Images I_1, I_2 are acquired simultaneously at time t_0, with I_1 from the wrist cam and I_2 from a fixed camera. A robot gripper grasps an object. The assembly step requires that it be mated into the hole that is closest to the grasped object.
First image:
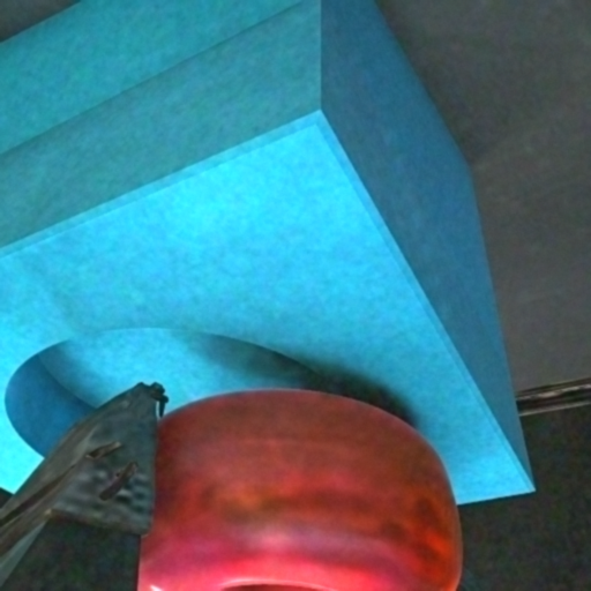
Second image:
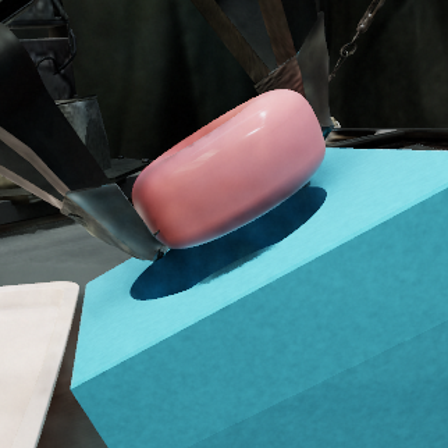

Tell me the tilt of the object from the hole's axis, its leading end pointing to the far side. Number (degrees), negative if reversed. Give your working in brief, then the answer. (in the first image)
If it were straight, the object would be seen about 64° from end-on
It's seen about 63° from end-on
Its rear end leans 64 - 63 = 1° to the near side, so its leading end points to the far side
Answer: +1

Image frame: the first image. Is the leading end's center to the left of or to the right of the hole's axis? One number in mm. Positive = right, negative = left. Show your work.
Leading end at (286, 460), hole at (184, 433)
Gap along the axis ≈ 2.9 mm
Pushed straight in, it lands at (287, 445)
Its miss has a component of 103.1 px right
Scale that way ≈ 5.45 px/mm
Offset = 103.1 / 5.45 = 18.9 mm
Answer: +18.9

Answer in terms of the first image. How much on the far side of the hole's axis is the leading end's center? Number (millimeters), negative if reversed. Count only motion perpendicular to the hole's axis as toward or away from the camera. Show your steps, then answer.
The first image: leading end at (286, 460), hole at (184, 433)
The second image: leading end at (243, 207), hole at (221, 242)
Let g be the gap along the axis, d the offset away from the first image's camera, and s the offset to the right in the first image
s ≈ 18.9 mm
In the first image it looks 2.6 mm out along the axis: 0.88 g + 0.46 d - 0.04 s = 2.6
In the second image it looks 10.9 mm across the axis (right is positive): 0.87 d + 0.49 s = 10.9
Solving: g = 2.8 mm, d = 1.9 mm
Answer: +1.9

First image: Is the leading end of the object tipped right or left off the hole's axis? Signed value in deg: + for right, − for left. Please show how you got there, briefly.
Leading end at (286, 460)
20 mm back along its center line: (280, 572)
If it were straight, that would be at (282, 573)
The difference has a component of 1.9 px left
At about 6.12 px/mm, that's 1.9 / 6.12 = 0.3 mm
Its rear end leans asin(0.3 / 20) = 1° that way, so its leading end points right
Answer: +1
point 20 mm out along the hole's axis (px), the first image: (167, 544)
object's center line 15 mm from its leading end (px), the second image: (220, 166)
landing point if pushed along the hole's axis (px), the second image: (247, 215)

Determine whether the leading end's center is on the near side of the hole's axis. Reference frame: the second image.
no

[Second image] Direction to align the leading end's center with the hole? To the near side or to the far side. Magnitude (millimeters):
15.9 mm to the near side

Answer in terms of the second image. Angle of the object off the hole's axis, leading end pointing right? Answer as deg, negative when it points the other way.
+1

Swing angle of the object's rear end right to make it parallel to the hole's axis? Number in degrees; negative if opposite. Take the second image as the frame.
+1
